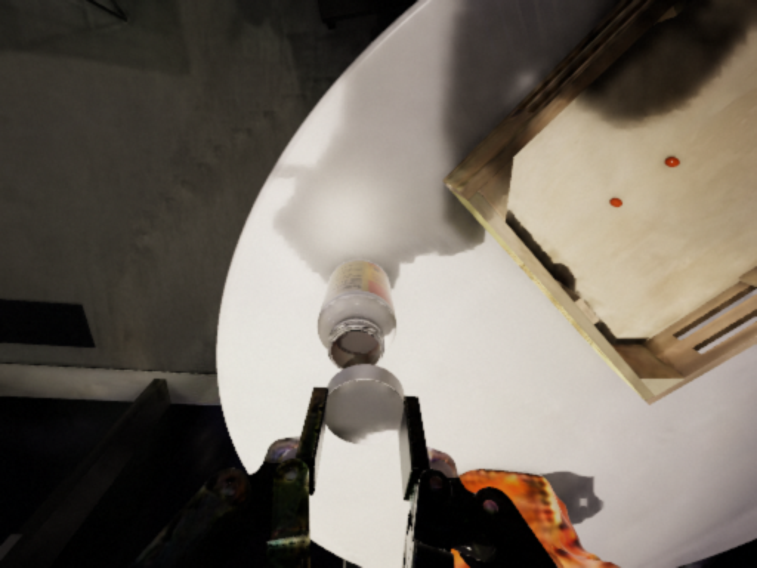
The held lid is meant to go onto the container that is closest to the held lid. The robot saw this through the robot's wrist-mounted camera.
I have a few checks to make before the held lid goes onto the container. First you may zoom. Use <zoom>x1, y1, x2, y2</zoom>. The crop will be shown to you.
<zoom>260, 270, 460, 470</zoom>
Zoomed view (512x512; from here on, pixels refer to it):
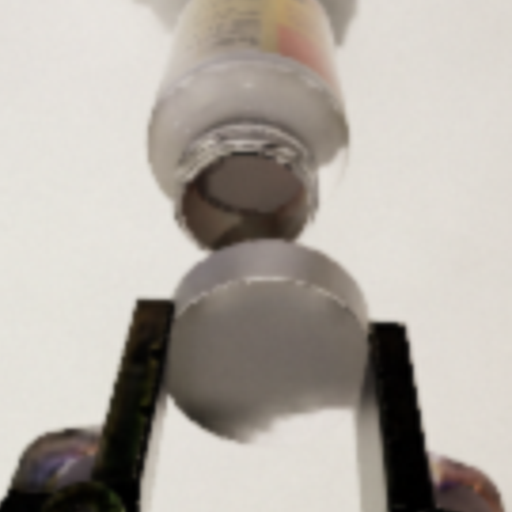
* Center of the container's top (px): (245, 210)
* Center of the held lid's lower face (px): (268, 324)
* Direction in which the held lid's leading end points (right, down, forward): [-0.02, -0.36, 0.93]
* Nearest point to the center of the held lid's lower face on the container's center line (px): (238, 342)
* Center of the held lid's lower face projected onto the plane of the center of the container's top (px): (269, 194)

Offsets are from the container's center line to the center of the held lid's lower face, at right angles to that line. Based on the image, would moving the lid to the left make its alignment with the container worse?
No

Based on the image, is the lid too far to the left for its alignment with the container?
No

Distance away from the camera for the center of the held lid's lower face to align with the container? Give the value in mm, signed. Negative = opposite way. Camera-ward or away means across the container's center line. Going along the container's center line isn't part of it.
4.8

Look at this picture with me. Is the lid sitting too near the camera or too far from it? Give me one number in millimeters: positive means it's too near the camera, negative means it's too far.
+4.8 mm
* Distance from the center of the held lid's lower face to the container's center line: 7.5 mm
